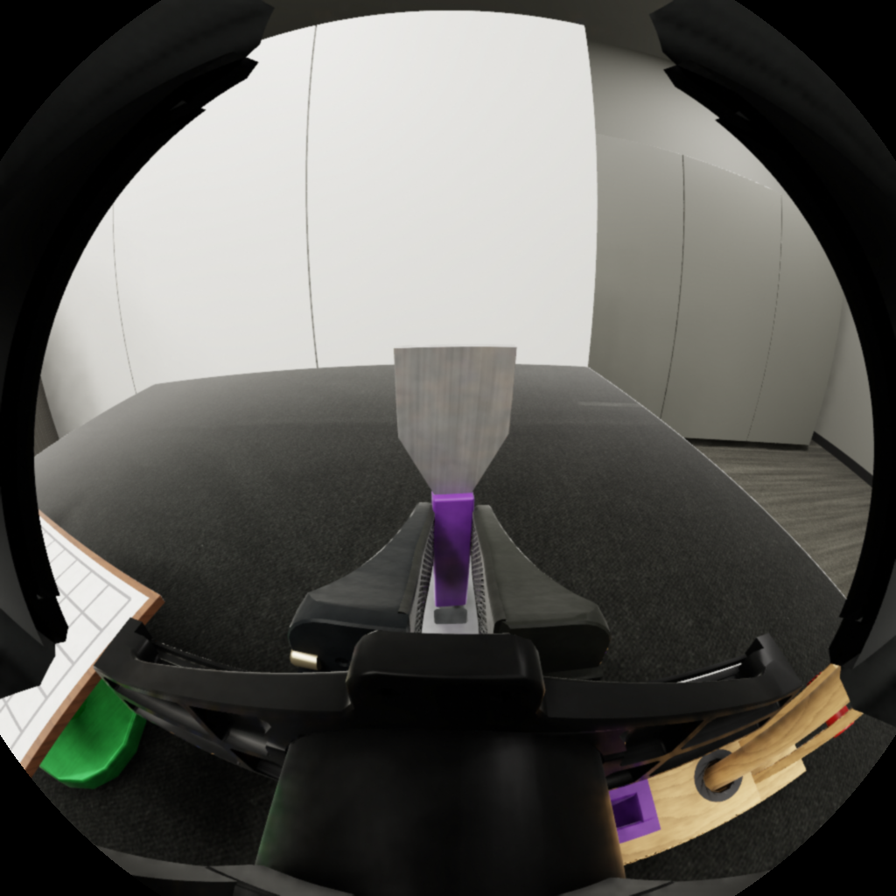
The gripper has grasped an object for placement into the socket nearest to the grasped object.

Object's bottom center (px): (450, 600)
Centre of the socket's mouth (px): (450, 616)
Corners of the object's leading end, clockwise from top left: (433, 594), (464, 592), (466, 606), (435, 608)
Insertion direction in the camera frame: [0.01, 0.89, 0.45]
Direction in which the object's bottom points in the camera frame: [-0.01, 0.86, 0.51]
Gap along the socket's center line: 2 mm
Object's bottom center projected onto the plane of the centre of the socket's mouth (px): (450, 603)
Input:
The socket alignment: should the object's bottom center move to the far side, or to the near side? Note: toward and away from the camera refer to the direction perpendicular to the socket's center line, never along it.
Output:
Near side
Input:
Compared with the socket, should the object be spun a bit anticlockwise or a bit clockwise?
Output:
clockwise
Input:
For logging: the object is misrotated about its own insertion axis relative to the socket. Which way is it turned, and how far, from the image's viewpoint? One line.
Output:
counterclockwise 4 degrees
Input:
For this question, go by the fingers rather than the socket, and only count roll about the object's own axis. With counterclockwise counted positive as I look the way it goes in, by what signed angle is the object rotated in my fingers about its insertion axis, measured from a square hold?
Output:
7°
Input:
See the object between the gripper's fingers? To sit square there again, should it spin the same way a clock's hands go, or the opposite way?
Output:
It should spin the same way as a clock's hands, by 7°.
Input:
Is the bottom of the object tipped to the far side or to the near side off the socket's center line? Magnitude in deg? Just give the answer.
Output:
Far side, 4°
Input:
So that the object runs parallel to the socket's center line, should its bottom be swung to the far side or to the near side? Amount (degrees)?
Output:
Near side, 4°
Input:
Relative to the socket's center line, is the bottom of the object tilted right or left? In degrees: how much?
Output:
Left, 1°
